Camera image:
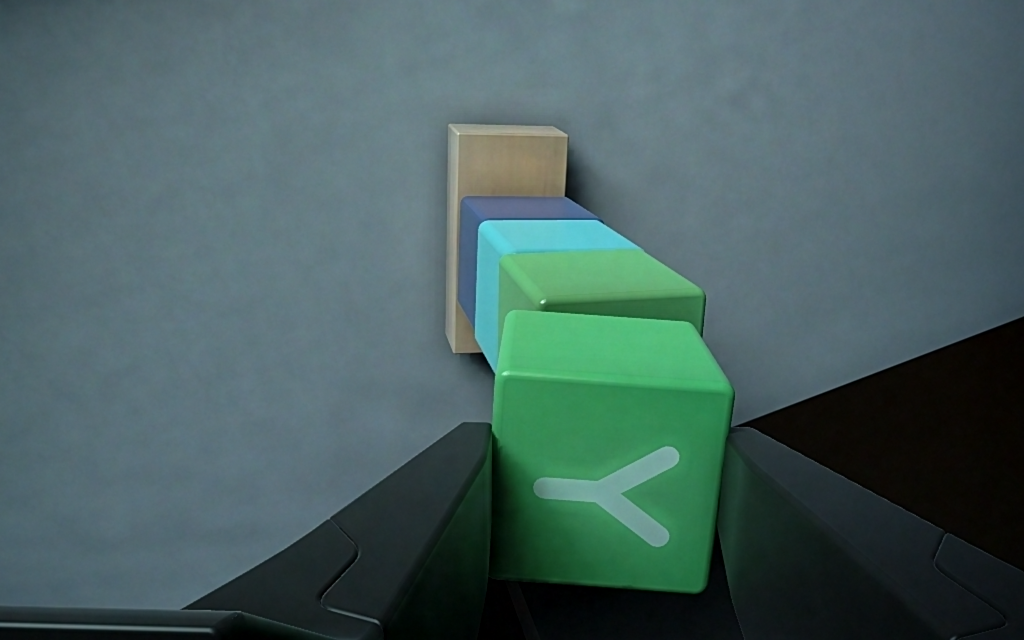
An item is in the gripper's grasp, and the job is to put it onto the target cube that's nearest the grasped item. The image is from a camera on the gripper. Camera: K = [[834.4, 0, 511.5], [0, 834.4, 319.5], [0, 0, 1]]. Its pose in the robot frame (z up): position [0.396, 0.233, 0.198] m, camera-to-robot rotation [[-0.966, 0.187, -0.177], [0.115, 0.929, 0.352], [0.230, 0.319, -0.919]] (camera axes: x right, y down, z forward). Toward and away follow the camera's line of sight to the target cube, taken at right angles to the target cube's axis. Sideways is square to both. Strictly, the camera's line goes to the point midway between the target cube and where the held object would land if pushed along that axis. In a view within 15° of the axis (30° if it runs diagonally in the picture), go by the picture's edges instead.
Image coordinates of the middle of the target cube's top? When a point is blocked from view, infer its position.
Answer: (620, 377)

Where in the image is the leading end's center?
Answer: (592, 402)

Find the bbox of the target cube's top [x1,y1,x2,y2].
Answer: [532, 288, 710, 464]

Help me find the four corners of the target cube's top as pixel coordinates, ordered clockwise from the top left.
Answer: (537, 298), (710, 288), (694, 448), (532, 464)

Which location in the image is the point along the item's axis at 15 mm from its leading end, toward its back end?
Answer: (598, 441)

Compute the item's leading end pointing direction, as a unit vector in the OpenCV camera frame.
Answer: [0.04, -0.27, 0.96]

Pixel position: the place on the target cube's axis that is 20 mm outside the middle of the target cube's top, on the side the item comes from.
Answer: (669, 430)

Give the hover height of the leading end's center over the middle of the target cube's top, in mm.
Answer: 6.0 mm

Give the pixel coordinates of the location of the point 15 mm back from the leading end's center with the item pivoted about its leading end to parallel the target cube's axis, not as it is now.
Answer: (626, 446)

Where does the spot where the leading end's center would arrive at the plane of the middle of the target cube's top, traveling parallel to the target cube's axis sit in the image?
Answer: (580, 387)

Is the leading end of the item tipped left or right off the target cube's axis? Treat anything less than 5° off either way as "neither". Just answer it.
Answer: Right

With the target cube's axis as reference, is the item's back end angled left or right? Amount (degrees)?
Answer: Left, 10°

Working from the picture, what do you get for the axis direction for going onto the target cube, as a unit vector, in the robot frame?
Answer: [0.00, 0.00, -1.00]

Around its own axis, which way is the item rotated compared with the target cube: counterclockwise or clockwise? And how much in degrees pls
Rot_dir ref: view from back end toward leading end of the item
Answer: Clockwise, 3°

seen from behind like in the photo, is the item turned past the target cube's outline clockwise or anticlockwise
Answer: clockwise

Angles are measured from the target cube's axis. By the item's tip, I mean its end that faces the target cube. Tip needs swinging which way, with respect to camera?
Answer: Toward the camera.

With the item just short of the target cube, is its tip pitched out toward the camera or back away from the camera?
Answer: Back away from the camera

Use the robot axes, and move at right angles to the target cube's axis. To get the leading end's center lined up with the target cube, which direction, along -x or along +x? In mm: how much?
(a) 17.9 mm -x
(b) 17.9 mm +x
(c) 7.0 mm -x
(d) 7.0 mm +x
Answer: c

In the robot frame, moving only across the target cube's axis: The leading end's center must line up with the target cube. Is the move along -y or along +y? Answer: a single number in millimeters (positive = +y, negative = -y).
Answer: -0.3

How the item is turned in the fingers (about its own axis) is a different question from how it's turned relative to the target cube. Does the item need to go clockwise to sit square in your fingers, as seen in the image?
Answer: No

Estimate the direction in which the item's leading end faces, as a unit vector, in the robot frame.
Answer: [-0.26, 0.10, -0.96]
